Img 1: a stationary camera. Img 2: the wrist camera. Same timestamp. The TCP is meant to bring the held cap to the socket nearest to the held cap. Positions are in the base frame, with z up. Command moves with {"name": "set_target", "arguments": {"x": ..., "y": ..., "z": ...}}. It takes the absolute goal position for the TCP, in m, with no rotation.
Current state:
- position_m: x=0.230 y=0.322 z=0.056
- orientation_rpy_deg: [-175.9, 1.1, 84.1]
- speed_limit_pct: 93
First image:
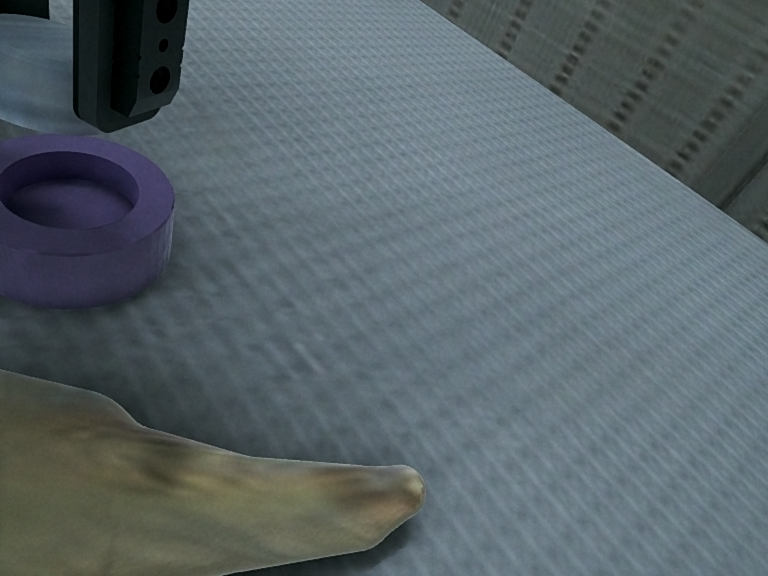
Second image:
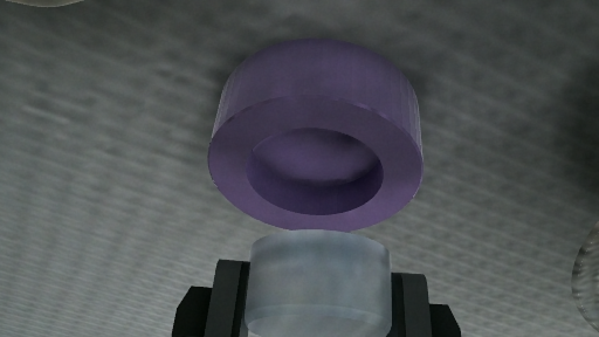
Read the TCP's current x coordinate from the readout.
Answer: 0.230 m
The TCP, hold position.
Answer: {"name": "set_target", "arguments": {"x": 0.230, "y": 0.322, "z": 0.056}}
